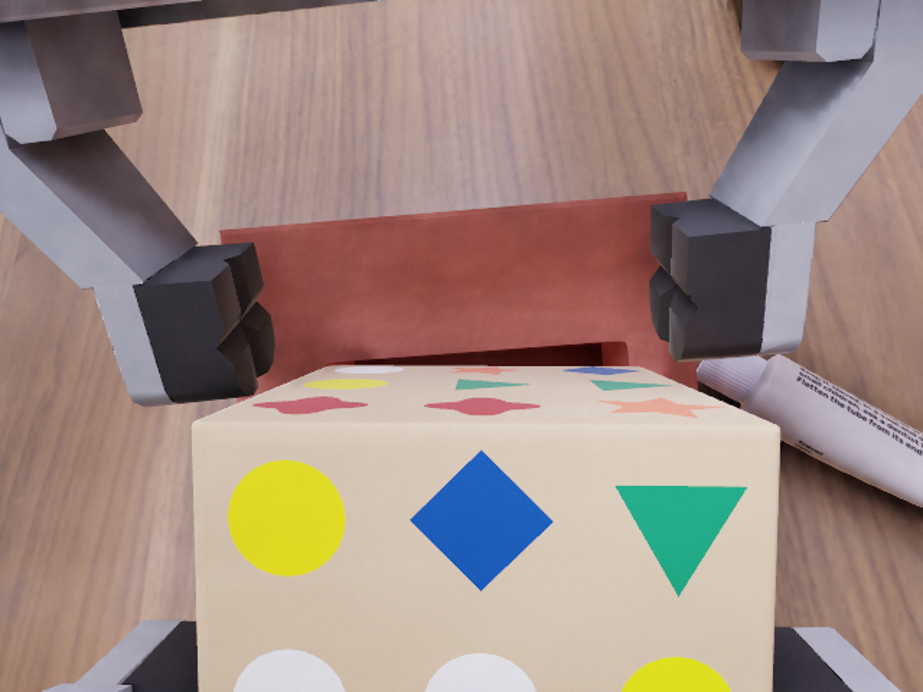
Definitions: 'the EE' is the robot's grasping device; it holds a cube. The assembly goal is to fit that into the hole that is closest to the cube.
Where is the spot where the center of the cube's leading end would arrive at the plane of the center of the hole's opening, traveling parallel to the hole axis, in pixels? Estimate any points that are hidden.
(483, 505)
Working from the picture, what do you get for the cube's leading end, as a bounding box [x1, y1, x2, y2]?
[325, 364, 644, 675]
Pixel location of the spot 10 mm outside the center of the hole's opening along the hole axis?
(485, 517)
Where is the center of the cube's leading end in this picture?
(483, 521)
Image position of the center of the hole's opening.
(485, 501)
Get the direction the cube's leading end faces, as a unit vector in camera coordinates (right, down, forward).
[0.04, -0.07, 1.00]
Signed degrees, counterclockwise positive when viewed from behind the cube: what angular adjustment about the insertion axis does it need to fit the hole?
+4
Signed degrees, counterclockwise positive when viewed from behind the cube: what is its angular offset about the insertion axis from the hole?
-4
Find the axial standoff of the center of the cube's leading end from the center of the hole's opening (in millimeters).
9.4 mm
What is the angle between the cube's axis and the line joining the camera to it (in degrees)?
18°
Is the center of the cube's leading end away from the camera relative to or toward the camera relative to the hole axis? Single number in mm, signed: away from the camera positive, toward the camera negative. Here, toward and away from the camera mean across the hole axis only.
0.8
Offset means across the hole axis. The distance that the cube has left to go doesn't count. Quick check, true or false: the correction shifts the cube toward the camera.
True
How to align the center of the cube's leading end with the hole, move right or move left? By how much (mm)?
right, 0.4 mm
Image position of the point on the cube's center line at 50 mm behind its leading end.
(481, 673)
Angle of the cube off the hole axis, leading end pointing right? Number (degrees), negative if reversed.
0
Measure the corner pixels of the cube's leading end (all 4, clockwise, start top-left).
(325, 364), (644, 365), (638, 675), (329, 669)
